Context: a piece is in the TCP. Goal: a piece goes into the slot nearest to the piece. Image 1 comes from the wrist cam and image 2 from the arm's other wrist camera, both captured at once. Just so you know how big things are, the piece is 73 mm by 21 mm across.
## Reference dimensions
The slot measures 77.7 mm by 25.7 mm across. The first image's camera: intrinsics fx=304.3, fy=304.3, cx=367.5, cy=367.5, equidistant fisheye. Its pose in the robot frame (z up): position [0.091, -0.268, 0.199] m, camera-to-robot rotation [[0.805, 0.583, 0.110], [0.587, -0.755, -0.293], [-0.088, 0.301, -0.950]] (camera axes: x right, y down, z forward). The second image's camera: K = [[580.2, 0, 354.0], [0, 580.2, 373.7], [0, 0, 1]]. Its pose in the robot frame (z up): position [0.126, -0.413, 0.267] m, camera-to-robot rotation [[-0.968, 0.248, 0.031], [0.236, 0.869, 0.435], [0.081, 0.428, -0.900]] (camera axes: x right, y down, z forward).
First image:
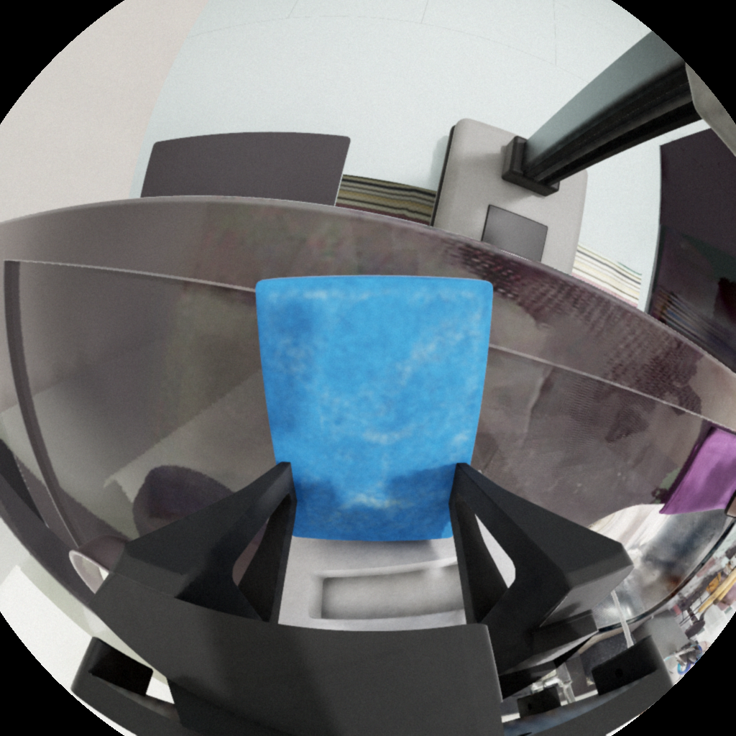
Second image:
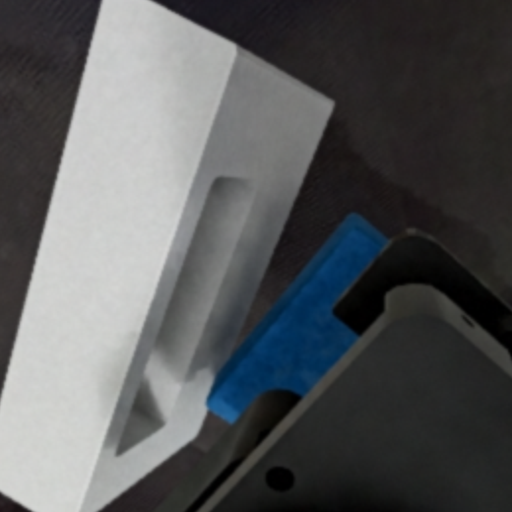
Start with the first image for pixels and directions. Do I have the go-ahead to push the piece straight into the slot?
No. Swing the piece's tail end 15° left and 19° down in the image, pivoting on its leading end. Move the piece 4.3 mm right and 30.4 mm down in the image. Then guide it straight in.
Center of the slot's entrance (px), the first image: (389, 592)
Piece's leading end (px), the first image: (372, 526)
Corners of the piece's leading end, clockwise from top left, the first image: (299, 508), (445, 509), (453, 539), (291, 538)
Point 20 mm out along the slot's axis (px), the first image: (378, 584)
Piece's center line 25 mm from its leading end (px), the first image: (372, 487)
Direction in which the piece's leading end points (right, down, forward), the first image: [0.00, 0.95, 0.32]
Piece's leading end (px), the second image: (275, 309)
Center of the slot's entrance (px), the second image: (186, 322)
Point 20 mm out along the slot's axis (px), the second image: (252, 359)
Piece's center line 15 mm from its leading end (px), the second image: (314, 338)
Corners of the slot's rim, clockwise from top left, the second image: (214, 175), (261, 179), (166, 425), (112, 460)
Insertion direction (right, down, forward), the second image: [-0.87, -0.48, 0.08]
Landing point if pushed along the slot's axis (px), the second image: (241, 291)
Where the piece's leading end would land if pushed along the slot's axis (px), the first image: (378, 534)
